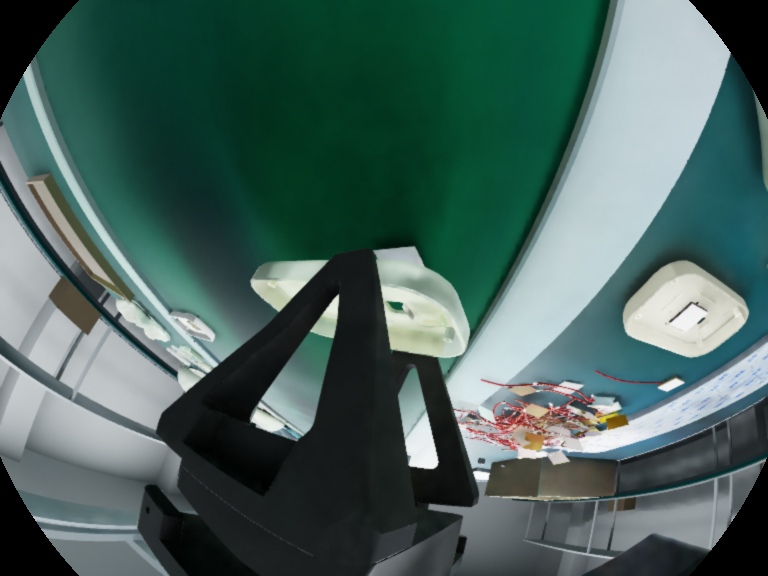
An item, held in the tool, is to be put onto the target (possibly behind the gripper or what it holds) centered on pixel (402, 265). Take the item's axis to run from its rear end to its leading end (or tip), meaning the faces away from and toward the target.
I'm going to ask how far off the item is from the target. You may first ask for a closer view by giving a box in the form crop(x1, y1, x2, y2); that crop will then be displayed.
crop(210, 120, 490, 400)
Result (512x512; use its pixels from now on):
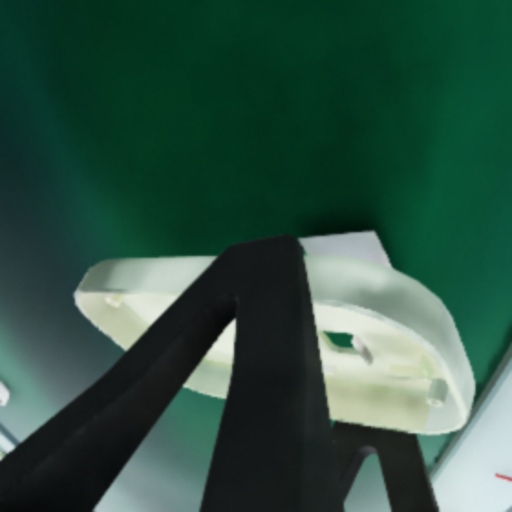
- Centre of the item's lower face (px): (264, 322)
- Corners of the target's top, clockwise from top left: (297, 239), (375, 229), (403, 292), (330, 297)
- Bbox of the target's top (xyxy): [297, 229, 403, 297]
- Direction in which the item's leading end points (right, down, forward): [0.33, -0.83, 0.46]
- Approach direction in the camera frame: [0.29, -0.75, 0.59]
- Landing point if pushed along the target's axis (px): (301, 241)
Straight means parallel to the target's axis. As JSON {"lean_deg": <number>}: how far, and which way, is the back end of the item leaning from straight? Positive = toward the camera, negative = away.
{"lean_deg": -9}
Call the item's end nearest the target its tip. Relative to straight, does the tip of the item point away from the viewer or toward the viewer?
toward
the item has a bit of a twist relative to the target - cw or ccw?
cw
